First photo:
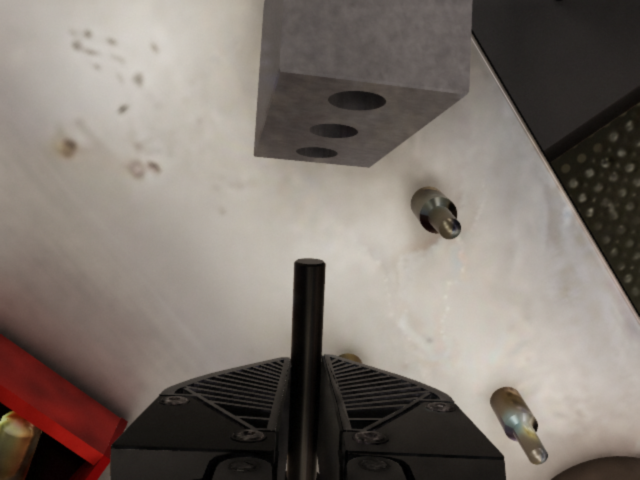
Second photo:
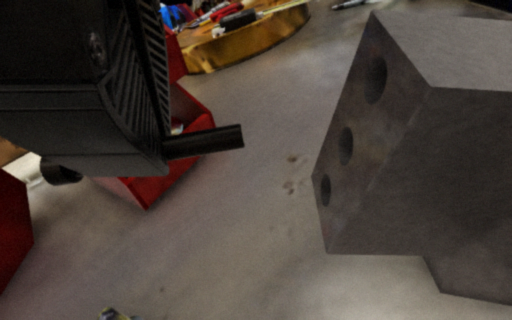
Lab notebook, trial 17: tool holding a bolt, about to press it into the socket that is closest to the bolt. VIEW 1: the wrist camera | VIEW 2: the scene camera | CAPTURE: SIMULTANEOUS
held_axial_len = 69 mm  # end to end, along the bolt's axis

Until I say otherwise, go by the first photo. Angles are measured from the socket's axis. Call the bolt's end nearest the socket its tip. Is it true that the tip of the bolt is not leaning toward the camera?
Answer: No
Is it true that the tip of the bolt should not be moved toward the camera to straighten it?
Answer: Yes
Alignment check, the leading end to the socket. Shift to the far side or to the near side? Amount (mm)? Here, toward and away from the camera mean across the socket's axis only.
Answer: near side, 0.3 mm
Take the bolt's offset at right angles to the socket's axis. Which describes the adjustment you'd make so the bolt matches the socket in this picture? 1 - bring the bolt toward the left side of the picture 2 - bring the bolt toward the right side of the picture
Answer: 2
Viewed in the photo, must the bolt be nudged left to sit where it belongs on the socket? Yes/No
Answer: No
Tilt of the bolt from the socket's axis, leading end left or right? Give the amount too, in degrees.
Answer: left, 1°
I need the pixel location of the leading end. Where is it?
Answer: (309, 261)
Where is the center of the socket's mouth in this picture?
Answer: (333, 131)
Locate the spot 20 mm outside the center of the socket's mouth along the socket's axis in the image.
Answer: (329, 207)
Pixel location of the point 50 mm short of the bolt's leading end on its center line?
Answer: (302, 441)
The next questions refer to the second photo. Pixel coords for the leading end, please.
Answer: (243, 135)
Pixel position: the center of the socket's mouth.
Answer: (345, 146)
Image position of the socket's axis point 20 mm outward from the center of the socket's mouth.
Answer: (286, 143)
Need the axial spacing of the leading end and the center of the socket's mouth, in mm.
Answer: 34.2 mm
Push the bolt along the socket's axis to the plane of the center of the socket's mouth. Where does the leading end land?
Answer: (341, 140)
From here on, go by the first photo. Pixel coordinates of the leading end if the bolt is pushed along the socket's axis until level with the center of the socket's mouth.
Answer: (317, 130)
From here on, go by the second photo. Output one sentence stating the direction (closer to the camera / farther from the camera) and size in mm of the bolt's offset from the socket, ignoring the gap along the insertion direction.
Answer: The bolt is 3.7 mm farther from the camera.
